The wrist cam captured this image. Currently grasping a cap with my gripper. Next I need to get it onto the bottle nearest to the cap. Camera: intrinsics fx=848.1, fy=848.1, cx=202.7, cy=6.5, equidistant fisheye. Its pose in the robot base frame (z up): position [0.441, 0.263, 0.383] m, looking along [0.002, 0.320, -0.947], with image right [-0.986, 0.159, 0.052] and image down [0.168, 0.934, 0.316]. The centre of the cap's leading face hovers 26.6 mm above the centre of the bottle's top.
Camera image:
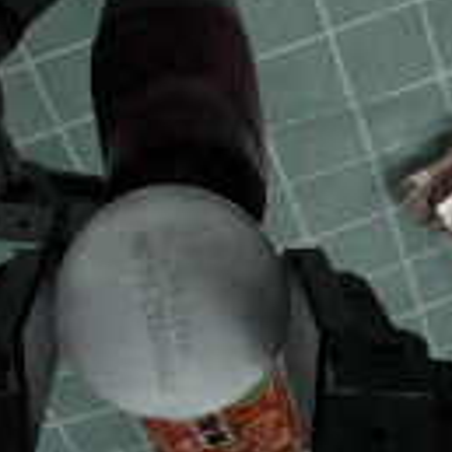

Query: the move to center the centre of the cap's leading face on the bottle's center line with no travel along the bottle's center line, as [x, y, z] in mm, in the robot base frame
[-3.8, -2.7, 0.0]

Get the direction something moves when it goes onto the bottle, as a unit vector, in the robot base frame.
[0.00, 0.00, -1.00]

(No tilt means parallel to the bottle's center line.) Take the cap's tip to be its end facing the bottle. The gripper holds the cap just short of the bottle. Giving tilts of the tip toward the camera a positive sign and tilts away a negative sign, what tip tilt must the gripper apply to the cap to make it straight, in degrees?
+27.4°

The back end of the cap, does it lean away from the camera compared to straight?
No

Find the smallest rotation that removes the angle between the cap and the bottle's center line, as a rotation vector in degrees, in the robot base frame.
[-27, 4, 0]

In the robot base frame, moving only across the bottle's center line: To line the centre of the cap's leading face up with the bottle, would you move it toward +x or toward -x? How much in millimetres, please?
4 mm -x

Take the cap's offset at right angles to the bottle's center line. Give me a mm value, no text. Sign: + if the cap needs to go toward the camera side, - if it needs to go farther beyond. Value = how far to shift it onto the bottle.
3
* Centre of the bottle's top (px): (184, 205)
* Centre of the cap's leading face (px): (171, 293)
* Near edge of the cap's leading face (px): (166, 184)
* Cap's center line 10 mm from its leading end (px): (171, 303)
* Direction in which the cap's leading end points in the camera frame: [-0.03, 0.16, 0.99]
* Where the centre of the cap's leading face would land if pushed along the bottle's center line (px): (169, 218)
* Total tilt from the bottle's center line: 27.4 deg
